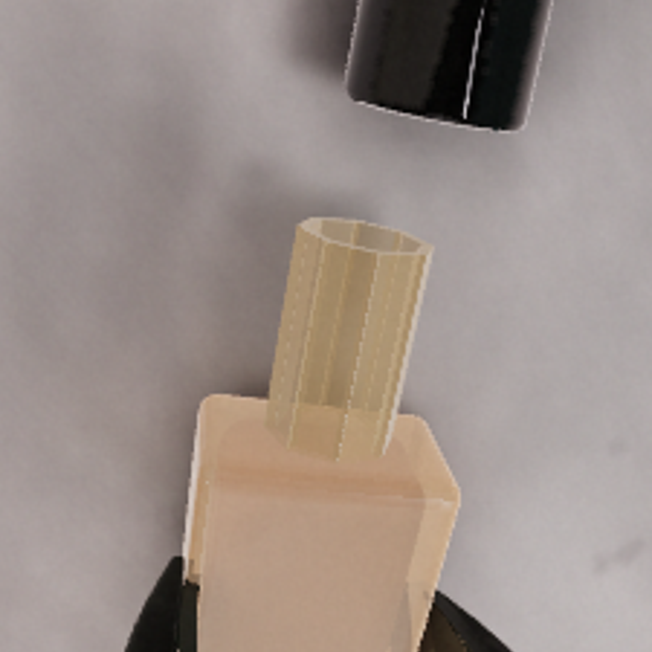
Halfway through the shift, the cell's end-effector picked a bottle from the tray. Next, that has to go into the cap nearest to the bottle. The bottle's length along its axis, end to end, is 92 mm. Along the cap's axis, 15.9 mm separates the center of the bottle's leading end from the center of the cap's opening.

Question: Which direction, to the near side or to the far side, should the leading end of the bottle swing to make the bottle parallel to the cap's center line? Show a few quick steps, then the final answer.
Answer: Leading end at (366, 235)
50 mm back along its center line: (300, 578)
If it were straight, that would be at (306, 569)
The difference has a component of 10.0 px to the near side
At about 4.27 px/mm, that's 10.0 / 4.27 = 2.3 mm
Its rear end leans asin(2.3 / 50) = 3° that way, so its leading end points to the far side
=> near side

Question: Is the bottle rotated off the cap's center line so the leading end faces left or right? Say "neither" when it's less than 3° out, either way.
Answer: neither

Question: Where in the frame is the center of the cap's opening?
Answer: (433, 112)

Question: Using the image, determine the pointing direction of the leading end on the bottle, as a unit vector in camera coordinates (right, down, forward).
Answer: [0.19, -0.93, -0.30]

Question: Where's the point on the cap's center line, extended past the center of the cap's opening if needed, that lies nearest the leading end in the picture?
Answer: (407, 242)

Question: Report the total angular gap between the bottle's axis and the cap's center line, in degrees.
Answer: 3°

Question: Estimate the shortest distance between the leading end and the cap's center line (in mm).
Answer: 4.9 mm
